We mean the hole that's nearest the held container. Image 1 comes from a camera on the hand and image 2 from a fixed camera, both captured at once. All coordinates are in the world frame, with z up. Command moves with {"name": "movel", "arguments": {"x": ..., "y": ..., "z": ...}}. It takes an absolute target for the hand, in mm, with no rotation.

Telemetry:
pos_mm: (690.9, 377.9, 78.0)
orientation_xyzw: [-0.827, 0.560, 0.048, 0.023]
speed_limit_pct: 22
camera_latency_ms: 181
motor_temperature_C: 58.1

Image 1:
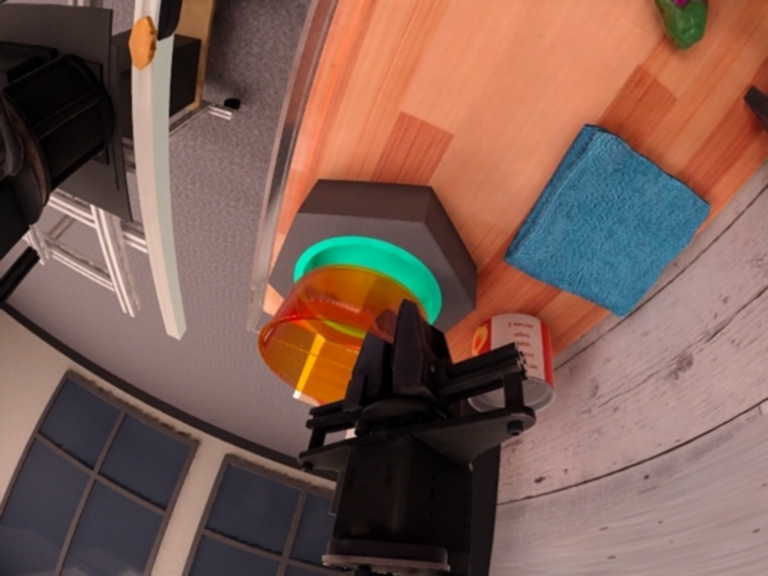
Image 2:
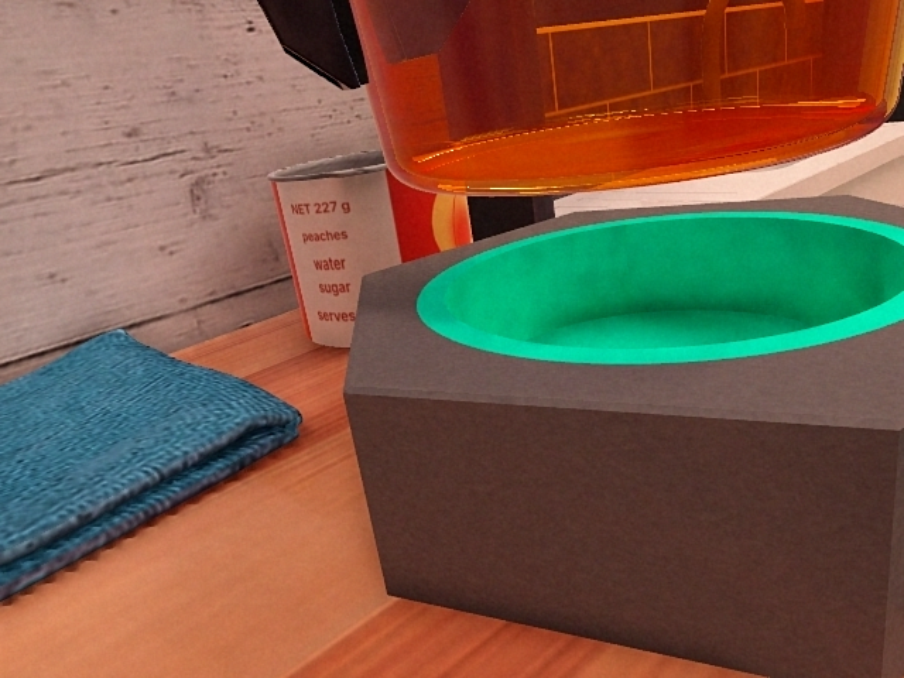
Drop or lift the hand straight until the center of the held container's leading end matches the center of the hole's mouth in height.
{"name": "movel", "arguments": {"x": 690.9, "y": 377.9, "z": 54.2}}
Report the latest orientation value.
[-0.827, 0.560, 0.048, 0.023]
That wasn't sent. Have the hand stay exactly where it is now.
{"name": "movel", "arguments": {"x": 690.9, "y": 377.9, "z": 78.0}}
